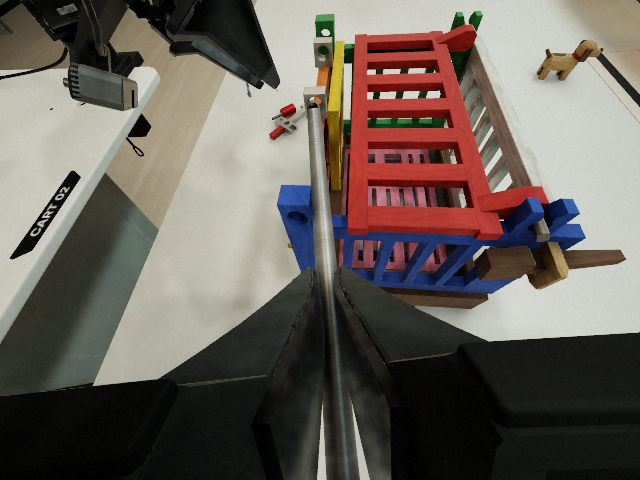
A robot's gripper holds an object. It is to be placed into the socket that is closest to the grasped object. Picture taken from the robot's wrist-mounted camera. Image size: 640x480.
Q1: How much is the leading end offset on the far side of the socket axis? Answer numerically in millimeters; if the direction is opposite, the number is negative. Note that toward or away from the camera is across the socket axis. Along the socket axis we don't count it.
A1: -3
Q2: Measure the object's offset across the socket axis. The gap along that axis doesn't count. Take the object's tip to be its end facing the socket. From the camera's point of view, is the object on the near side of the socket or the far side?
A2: The near side.
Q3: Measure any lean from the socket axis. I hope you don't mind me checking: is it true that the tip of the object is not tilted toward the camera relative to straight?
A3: Yes
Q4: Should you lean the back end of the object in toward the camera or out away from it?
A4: away
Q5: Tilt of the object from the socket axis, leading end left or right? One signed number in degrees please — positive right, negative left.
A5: -7
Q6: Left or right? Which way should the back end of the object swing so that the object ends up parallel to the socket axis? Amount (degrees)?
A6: Left, 7°
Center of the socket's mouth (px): (315, 104)
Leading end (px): (312, 103)
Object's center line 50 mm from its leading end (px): (316, 152)
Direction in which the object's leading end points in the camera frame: [-0.06, -0.82, 0.57]
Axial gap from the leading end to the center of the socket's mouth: 4 mm
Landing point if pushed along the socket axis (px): (313, 99)
